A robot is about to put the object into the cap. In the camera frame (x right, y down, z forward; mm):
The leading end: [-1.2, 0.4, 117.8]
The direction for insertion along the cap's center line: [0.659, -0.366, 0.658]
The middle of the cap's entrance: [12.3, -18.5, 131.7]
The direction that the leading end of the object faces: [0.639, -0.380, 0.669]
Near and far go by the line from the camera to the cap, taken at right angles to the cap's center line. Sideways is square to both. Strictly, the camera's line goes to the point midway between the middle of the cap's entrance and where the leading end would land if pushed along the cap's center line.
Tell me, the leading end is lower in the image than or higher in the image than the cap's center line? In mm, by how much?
lower, 10.2 mm
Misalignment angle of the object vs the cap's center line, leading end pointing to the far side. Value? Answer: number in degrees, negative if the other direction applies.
+0.9
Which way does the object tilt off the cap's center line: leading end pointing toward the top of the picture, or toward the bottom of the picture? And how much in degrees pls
up, 1.2°
